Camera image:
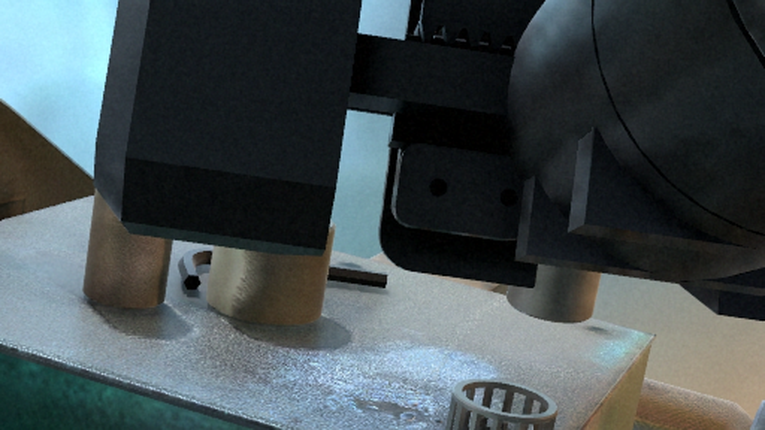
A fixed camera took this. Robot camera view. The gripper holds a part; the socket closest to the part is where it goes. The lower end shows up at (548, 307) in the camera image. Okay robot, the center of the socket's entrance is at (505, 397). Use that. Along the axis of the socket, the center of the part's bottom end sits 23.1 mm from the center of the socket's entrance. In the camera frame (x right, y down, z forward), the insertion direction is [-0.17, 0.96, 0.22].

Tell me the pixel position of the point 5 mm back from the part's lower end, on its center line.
(553, 287)
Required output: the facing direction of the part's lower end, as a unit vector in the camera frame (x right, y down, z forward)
[-0.16, 0.95, 0.28]
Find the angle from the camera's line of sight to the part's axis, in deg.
71
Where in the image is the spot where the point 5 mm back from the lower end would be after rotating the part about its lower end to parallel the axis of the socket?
(553, 286)
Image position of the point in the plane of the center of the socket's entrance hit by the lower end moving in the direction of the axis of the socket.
(529, 402)
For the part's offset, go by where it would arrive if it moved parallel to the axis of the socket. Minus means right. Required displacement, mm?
5.6 mm
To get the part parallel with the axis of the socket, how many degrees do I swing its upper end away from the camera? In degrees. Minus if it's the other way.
3
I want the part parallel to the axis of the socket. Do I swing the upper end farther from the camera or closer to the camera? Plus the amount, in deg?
3 degrees farther
